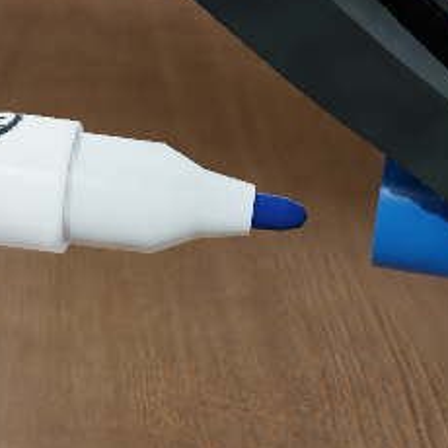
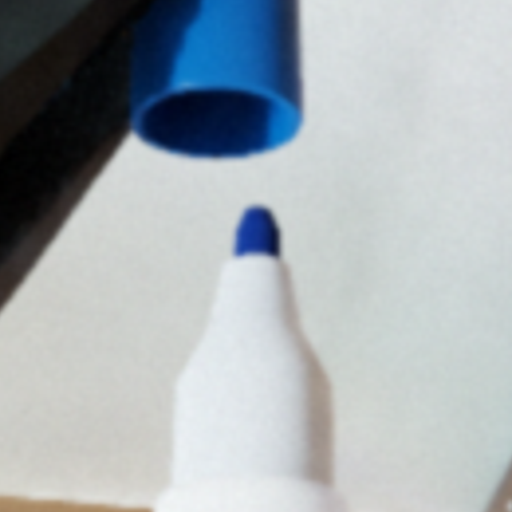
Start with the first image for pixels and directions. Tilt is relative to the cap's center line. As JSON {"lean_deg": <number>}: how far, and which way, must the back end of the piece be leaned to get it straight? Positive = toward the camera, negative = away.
{"lean_deg": -8.0}
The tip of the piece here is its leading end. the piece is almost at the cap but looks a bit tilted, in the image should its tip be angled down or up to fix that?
its tip should be angled down.
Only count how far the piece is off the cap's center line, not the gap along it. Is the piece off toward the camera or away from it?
away
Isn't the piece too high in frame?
No
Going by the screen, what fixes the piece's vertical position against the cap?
Bring it higher
